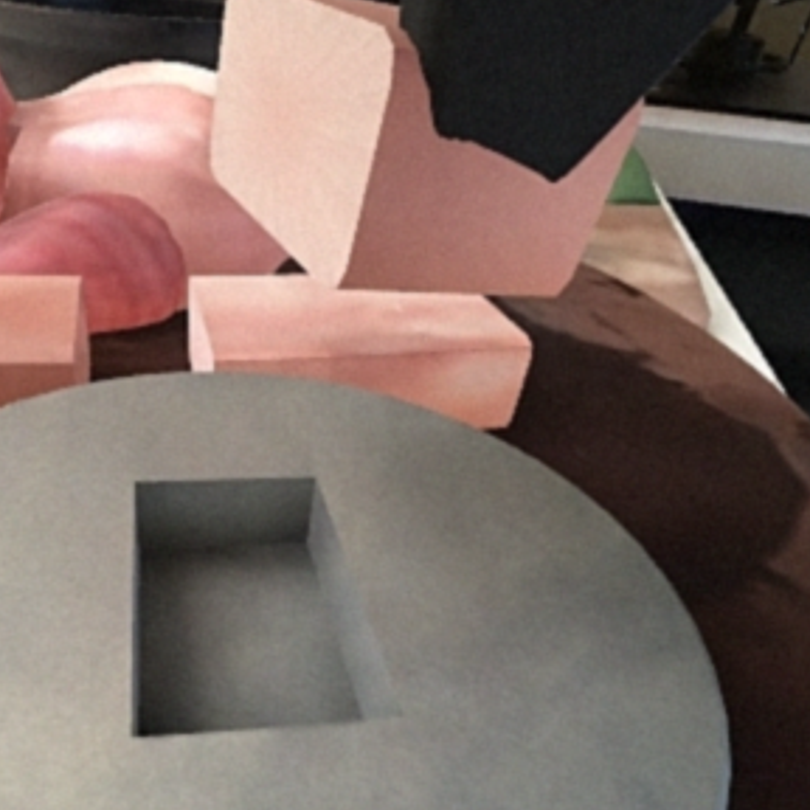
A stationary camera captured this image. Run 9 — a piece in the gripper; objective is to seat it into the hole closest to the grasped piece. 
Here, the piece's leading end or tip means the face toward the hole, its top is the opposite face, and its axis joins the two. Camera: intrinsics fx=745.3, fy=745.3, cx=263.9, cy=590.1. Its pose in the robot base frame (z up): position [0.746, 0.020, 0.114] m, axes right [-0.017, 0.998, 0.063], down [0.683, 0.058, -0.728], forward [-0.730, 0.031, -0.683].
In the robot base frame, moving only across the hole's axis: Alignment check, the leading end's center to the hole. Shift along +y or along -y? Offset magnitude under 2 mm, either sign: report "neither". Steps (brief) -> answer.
Move right ≈ -8.6 mm, along [0.08, 1.00, 0.00]
Move to the far side ≈ -26.2 mm, along [-1.00, 0.08, 0.00]
y: -8.6 × 1.0 + -26.2 × 0.08 = -10.7 mm
=> -y
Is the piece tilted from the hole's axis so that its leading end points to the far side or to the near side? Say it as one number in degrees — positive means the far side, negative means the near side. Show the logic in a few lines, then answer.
If it were straight, the piece would be seen about 73° from end-on
It's seen about 76° from end-on
Its top leans 76 - 73 = 3° to the far side, so its leading end points to the near side
=> -3
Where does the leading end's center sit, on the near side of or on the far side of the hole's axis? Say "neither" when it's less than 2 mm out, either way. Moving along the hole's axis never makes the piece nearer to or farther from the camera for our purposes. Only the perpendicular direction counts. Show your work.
Leading end at (361, 232), hole at (245, 582)
Gap along the axis ≈ 29.7 mm
Pushed straight in, it lands at (328, 461)
Its miss has a component of 127.7 px to the far side
Scale that way ≈ 4.88 px/mm
Offset = 127.7 / 4.88 = 26.2 mm
=> far side
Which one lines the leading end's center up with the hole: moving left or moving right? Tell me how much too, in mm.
8.6 mm left
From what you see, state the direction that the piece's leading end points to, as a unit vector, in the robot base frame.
[0.03, -0.11, -0.99]
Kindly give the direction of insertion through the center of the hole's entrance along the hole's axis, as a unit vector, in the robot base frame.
[0.00, 0.00, -1.00]
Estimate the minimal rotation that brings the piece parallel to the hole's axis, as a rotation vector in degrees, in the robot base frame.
[6, 2, 0]
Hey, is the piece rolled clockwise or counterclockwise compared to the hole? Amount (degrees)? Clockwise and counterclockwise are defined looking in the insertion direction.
13° counterclockwise
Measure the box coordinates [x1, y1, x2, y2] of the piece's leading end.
[201, 171, 554, 306]
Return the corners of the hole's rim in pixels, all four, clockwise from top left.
(127, 482), (321, 476), (403, 717), (131, 738)
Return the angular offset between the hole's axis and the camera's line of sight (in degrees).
47
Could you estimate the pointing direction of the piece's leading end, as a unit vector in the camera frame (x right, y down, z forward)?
[-0.17, 0.74, 0.65]
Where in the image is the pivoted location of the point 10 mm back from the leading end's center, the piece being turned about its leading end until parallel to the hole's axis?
(377, 127)
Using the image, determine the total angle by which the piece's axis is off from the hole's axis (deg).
7
